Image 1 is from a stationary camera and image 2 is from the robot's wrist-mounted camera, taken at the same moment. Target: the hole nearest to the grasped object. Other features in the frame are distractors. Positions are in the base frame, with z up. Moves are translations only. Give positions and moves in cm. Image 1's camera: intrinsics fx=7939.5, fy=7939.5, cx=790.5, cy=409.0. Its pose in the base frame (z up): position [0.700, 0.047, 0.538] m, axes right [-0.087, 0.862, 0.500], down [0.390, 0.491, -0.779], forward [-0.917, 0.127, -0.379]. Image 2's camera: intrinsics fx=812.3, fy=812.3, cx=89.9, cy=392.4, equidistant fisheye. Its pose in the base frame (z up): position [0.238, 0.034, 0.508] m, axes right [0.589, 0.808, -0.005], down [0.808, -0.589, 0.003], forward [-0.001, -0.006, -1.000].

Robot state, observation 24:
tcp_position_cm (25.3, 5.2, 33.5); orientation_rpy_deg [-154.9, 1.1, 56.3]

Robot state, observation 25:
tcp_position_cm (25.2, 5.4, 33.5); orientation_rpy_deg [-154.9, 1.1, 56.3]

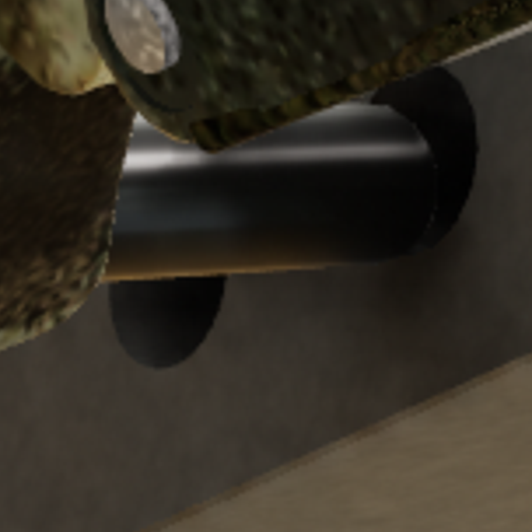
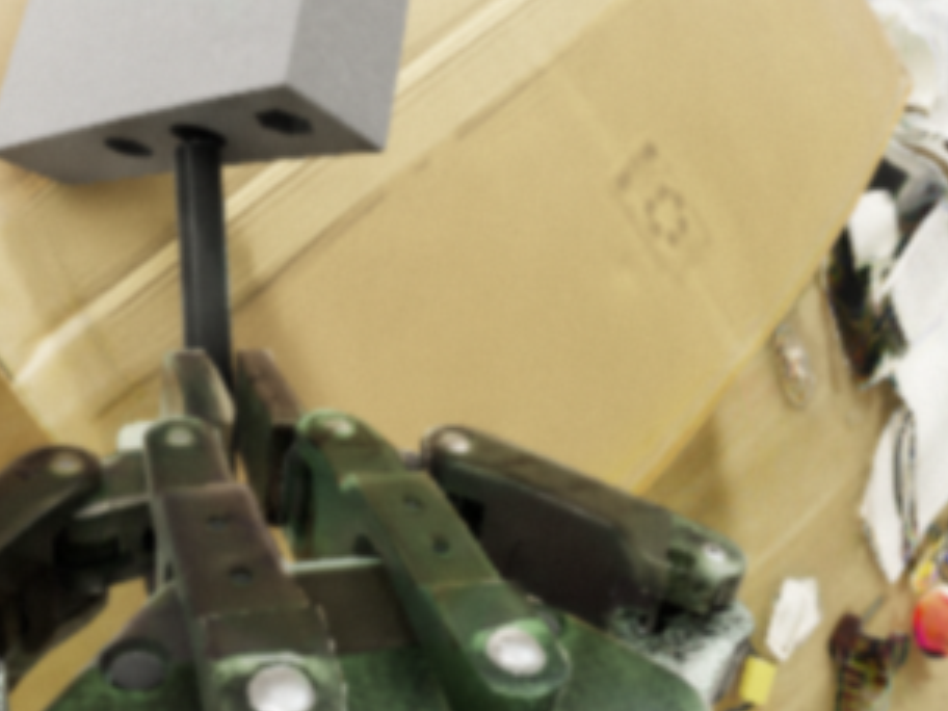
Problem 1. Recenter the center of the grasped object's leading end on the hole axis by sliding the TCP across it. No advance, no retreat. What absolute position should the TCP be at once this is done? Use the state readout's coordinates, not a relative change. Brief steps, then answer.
Now at (25.2, 5.4, 33.5)
Move by (0.0, 0.0, 0.2)
x: 25.2 + 0.0 = 25.2
y: 5.4 + 0.0 = 5.4
z: 33.5 + 0.2 = 33.7
Answer: (25.2, 5.4, 33.7)
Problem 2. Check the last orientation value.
[-154.9, 1.1, 56.3]
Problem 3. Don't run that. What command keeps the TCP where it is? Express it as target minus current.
(0.0, 0.0, 0.0)
